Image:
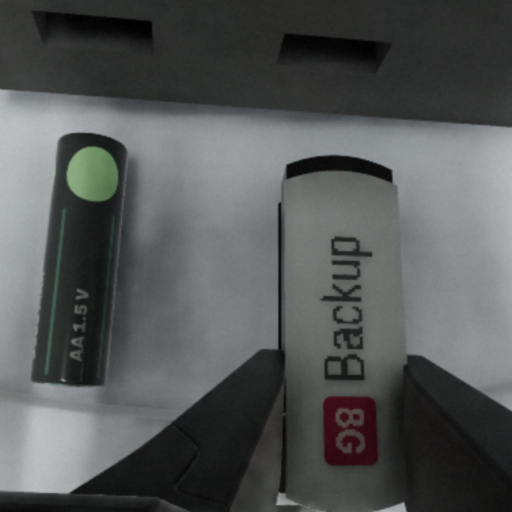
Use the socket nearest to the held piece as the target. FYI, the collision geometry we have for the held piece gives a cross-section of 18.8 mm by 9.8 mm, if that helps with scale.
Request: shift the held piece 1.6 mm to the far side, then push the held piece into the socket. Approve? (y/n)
No. Tilt the held piece's back end 5° to the far side, pivoting on its leading end. Then make that move, and guide it straight in.

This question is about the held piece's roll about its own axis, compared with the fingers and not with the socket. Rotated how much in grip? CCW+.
-6°

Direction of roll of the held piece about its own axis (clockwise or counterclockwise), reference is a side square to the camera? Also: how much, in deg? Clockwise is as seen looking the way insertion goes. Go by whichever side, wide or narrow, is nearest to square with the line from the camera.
Clockwise, 12°
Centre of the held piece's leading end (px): (335, 165)
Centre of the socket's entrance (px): (332, 54)
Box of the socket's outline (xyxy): [275, 33, 393, 73]
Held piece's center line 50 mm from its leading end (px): (343, 463)
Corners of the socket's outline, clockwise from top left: (284, 33), (393, 43), (376, 73), (275, 64)
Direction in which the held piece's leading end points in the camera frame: [0.00, -0.96, 0.27]
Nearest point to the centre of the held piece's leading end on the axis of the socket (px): (333, 169)
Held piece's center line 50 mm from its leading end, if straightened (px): (337, 462)
